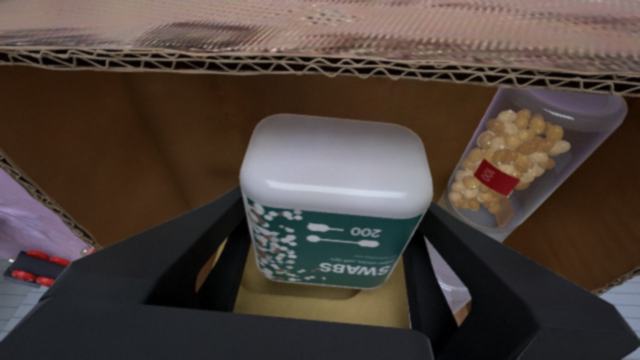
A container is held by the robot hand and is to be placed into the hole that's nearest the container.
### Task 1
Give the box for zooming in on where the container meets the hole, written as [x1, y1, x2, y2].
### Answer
[140, 70, 430, 360]
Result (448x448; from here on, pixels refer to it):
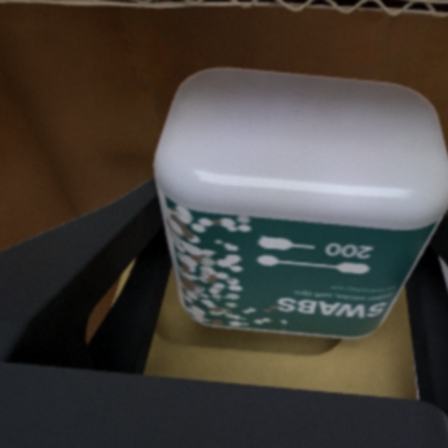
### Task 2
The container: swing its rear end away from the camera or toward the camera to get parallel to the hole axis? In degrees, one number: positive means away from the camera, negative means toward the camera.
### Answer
-1
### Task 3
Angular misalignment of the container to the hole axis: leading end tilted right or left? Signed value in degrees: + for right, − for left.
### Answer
-3
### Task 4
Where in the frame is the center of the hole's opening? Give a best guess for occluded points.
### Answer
(250, 287)
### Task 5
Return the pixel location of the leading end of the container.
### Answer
(284, 269)
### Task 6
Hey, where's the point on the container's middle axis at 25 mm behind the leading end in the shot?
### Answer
(291, 223)
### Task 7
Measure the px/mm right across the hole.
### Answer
3.0
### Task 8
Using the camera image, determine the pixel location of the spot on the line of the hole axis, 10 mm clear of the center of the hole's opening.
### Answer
(249, 272)
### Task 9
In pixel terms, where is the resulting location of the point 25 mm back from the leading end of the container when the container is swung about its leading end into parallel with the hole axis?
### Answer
(286, 224)
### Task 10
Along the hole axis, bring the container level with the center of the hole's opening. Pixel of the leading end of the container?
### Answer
(284, 285)
